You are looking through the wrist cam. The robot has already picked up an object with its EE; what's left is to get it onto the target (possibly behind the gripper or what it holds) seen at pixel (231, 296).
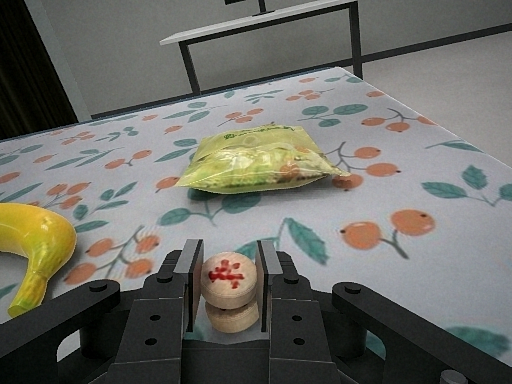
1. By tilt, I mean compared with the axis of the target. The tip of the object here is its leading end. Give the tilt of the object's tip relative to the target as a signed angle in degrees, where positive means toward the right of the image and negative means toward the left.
-12.2°

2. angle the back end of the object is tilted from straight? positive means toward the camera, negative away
+11.3°
